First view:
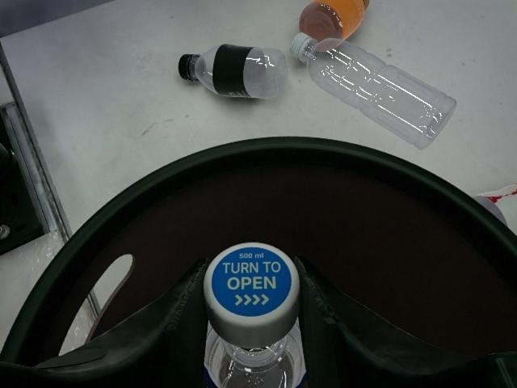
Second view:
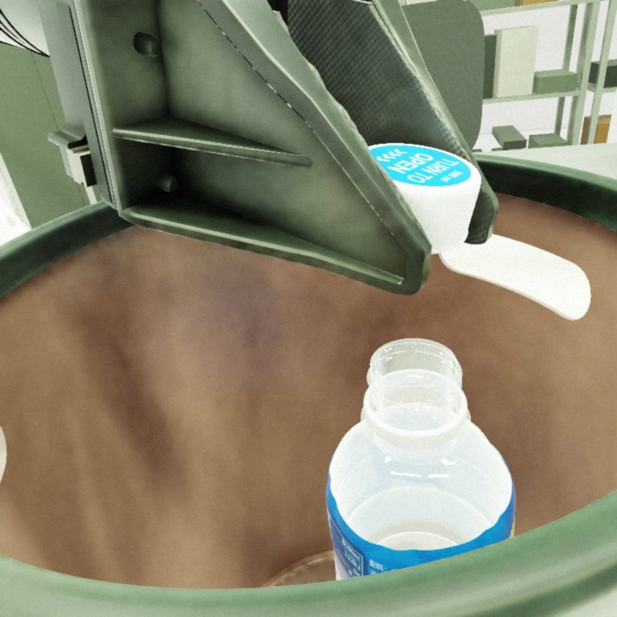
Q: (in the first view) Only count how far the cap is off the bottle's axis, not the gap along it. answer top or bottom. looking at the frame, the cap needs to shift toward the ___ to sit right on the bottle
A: top
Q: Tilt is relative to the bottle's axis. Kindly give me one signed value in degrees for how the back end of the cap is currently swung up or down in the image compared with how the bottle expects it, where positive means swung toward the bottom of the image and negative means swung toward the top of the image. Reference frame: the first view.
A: -14°
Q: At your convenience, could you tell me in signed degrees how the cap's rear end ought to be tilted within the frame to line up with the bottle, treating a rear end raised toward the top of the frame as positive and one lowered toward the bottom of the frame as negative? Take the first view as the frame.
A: -14°
